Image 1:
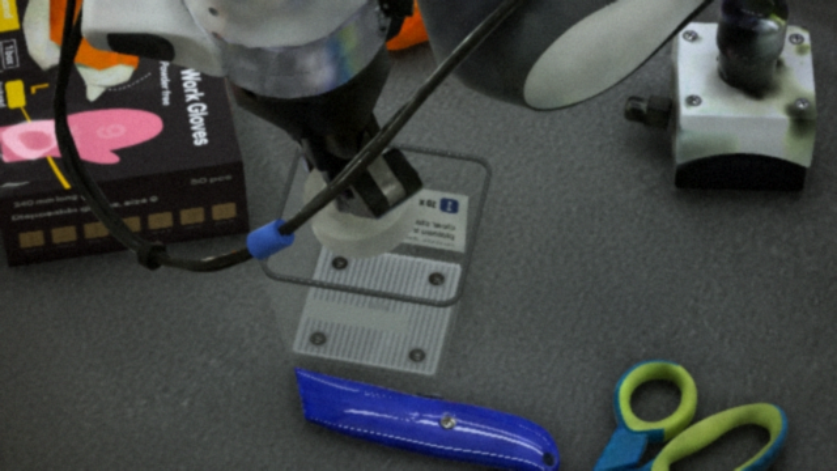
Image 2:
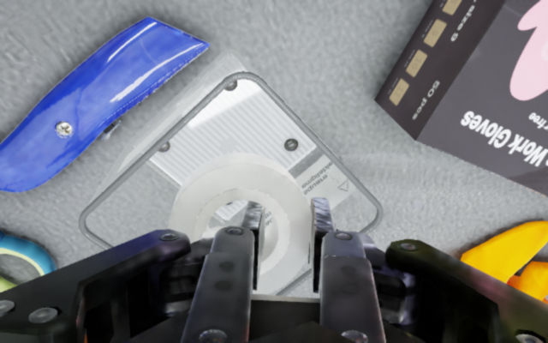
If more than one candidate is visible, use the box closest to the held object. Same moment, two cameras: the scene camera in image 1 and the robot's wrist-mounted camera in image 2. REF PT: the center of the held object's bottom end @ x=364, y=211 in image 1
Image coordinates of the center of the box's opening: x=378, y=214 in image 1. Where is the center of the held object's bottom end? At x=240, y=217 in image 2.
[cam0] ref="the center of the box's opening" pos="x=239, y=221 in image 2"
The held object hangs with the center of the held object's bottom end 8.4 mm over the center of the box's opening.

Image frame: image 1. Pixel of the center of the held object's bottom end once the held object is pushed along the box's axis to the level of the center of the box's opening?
x=364, y=222
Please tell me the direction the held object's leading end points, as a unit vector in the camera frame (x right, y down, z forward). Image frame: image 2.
[-0.11, -0.25, 0.96]
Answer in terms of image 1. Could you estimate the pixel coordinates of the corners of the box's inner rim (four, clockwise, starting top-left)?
x=306, y=131, x=490, y=160, x=454, y=303, x=262, y=271
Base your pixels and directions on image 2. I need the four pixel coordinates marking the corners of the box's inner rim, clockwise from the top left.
x=75, y=227, x=244, y=70, x=386, y=217, x=234, y=330
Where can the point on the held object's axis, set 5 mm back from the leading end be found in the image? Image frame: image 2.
x=240, y=221
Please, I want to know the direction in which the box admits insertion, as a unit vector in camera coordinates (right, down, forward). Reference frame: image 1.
[-0.02, 0.65, 0.76]
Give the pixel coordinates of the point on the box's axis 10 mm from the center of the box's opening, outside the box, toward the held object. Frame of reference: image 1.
x=378, y=201
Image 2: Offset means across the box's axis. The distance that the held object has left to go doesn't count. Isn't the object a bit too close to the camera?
Yes
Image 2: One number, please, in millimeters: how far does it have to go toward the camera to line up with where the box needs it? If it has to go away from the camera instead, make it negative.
-8.4 mm
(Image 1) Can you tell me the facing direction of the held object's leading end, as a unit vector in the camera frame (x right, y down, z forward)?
[0.18, 0.48, 0.86]
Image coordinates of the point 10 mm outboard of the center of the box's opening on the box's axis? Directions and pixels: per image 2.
x=241, y=236
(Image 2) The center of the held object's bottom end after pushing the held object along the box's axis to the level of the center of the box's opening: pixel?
x=238, y=205
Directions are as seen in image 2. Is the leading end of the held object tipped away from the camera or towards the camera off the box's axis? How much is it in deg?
away, 15.8 deg
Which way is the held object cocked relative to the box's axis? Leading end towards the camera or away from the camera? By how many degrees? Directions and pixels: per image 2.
away, 15.8 deg
